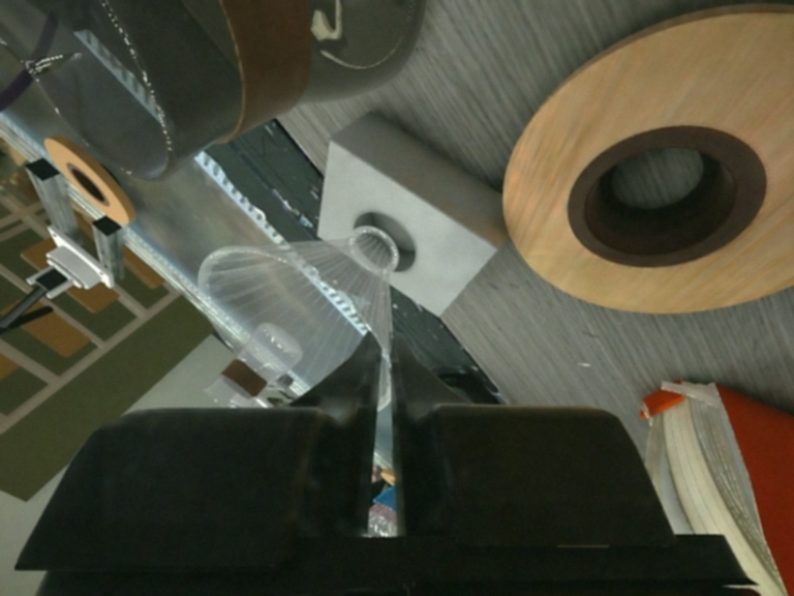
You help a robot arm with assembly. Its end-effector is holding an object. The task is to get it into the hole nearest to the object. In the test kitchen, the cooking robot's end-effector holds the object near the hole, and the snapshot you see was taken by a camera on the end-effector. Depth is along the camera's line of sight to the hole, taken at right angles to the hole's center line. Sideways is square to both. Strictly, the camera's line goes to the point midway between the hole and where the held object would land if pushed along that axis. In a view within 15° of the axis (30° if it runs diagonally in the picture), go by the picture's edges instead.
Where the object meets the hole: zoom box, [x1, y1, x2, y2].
[180, 120, 450, 390]
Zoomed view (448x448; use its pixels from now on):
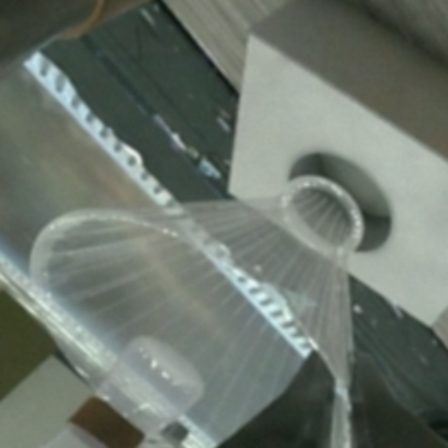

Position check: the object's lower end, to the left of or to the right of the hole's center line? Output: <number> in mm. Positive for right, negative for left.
-1.9

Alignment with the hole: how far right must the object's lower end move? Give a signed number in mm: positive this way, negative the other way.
1.9

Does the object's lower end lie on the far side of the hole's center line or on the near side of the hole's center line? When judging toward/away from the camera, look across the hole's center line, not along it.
near side

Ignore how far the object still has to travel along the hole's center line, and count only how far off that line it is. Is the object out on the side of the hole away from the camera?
No

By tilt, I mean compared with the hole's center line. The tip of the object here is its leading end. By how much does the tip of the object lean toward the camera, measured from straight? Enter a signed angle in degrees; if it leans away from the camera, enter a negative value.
-10°

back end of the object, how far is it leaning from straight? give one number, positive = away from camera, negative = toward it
-10°
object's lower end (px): (321, 217)
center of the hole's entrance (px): (338, 205)
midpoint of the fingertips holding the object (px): (345, 344)
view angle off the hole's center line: 50°
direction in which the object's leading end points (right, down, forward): [0.39, -0.61, 0.69]
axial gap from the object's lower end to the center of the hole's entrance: 11.8 mm
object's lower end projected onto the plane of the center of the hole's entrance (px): (338, 198)
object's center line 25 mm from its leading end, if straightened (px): (282, 260)
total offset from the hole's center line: 3.5 mm
